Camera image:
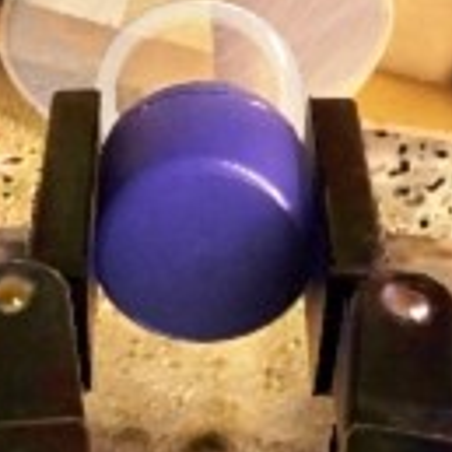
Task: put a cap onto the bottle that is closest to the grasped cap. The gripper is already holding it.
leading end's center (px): (202, 170)
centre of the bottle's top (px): (199, 149)
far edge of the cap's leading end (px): (205, 255)
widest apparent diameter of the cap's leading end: 207 px
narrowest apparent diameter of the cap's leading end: 177 px
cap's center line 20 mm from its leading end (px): (203, 251)
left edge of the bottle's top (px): (120, 152)
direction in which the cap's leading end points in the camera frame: [0.01, -0.49, 0.87]
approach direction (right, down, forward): [0.00, -0.43, 0.90]
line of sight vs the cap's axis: 31°
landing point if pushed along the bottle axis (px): (201, 144)
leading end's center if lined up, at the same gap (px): (200, 175)
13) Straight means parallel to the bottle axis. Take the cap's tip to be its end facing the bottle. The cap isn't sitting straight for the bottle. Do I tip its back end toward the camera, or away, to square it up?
Toward
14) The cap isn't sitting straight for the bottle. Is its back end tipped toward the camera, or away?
Away
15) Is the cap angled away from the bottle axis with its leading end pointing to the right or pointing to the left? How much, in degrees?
right, 1°
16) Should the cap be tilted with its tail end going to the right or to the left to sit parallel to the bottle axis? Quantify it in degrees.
right, 1°
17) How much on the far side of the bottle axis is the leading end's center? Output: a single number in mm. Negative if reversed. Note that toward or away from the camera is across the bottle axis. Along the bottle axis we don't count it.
-0.8
